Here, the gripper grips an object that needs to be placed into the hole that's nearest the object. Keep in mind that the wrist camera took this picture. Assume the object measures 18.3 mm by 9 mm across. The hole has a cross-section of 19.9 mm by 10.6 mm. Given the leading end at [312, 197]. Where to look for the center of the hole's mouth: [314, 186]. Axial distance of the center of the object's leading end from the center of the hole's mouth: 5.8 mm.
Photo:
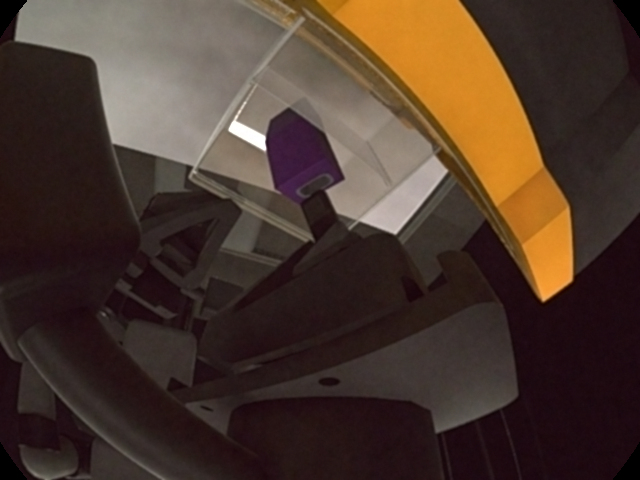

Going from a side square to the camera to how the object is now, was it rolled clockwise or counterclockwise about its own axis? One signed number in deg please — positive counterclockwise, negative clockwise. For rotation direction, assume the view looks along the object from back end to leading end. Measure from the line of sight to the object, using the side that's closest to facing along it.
20.0

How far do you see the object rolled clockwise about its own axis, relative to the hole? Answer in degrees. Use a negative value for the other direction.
-2.3

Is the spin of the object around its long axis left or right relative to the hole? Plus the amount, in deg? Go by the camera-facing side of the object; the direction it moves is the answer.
2.3 degrees left

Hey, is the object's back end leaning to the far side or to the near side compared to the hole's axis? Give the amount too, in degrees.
0.3 degrees to the near side

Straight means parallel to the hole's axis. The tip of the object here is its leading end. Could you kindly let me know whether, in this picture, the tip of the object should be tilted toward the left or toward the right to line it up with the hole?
The tip should be tilted toward the right.

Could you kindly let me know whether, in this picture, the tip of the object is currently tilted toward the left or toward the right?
The tip is tilted toward the left.

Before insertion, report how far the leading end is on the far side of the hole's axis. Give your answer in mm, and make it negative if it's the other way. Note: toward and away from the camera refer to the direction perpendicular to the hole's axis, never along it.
2.5
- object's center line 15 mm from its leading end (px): [321, 217]
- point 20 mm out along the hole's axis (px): [323, 212]
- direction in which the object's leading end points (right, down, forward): [-0.35, -0.84, 0.41]
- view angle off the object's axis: 56.6 degrees
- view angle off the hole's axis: 54.6 degrees
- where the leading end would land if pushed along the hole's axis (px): [310, 190]
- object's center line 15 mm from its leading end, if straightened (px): [319, 217]
